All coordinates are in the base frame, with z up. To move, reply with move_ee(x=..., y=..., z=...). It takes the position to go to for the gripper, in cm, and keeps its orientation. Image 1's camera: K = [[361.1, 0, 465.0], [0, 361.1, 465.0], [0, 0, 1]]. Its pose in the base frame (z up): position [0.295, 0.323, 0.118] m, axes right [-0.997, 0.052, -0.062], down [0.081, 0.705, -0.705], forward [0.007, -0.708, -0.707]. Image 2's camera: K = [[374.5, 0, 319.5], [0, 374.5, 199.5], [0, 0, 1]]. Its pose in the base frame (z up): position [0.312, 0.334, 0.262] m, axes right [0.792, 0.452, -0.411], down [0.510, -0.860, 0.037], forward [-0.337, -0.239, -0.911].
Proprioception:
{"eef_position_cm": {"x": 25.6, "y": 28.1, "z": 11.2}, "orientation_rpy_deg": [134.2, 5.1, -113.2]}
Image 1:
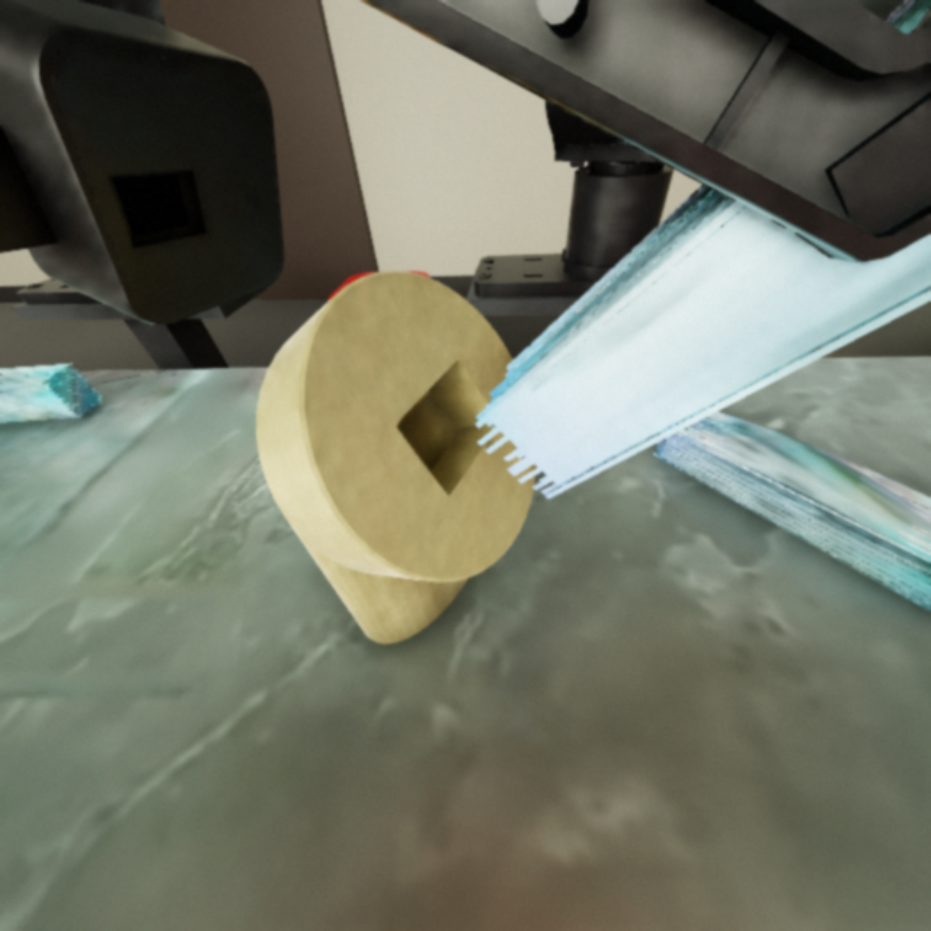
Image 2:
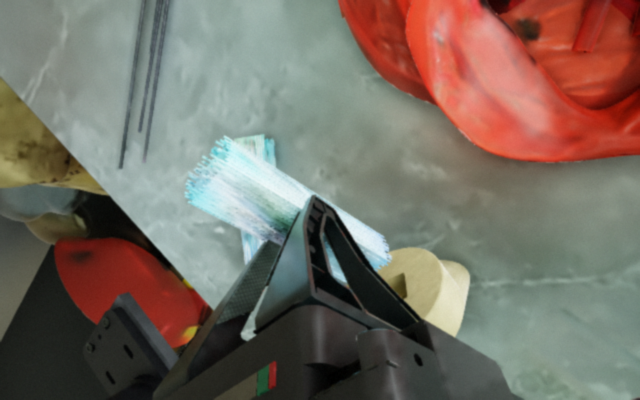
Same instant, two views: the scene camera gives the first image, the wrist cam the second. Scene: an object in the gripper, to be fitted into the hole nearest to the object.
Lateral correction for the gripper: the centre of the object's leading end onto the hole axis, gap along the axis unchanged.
move_ee(x=25.4, y=27.6, z=11.4)
